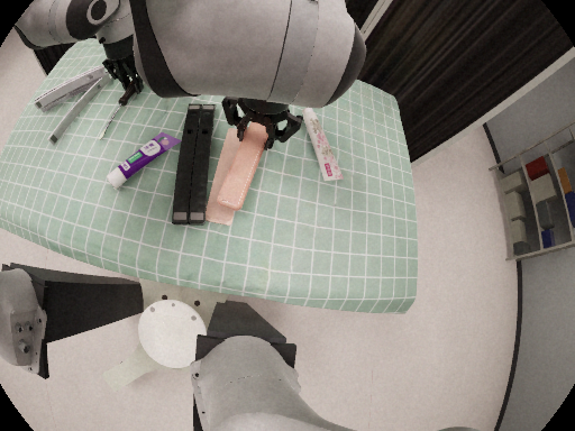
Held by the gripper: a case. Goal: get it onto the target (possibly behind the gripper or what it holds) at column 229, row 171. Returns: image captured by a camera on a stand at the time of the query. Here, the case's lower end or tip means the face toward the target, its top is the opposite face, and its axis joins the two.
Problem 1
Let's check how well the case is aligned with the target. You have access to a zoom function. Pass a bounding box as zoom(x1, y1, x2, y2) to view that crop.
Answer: zoom(140, 70, 350, 280)
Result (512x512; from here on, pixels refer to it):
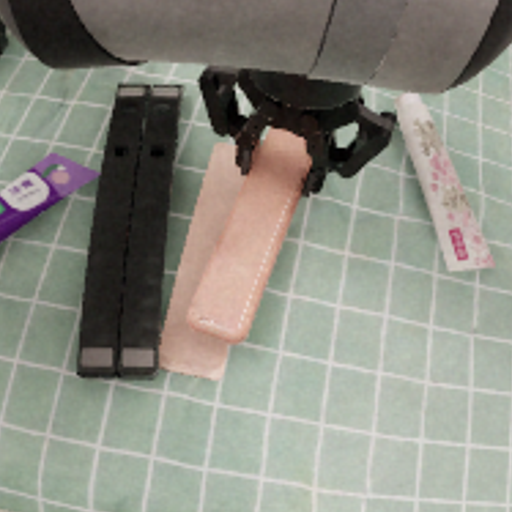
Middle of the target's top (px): [216, 248]
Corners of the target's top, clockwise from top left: [215, 140], [272, 152], [222, 381], [153, 368]
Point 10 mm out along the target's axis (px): [216, 242]
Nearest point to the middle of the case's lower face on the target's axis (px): [217, 238]
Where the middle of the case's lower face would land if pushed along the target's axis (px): [256, 235]

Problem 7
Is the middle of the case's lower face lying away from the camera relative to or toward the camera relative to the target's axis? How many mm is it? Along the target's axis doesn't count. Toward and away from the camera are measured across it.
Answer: Can't tell exactly from this view: somewhere between 15 mm away and 25 mm away. I'd look again from closer, or from another side.

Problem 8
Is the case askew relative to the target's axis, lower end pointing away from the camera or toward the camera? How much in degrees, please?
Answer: Away, 1°

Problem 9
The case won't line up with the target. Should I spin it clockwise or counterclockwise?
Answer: Spin it 9° counterclockwise.

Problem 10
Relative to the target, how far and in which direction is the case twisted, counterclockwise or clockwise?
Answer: It's twisted 9° clockwise.
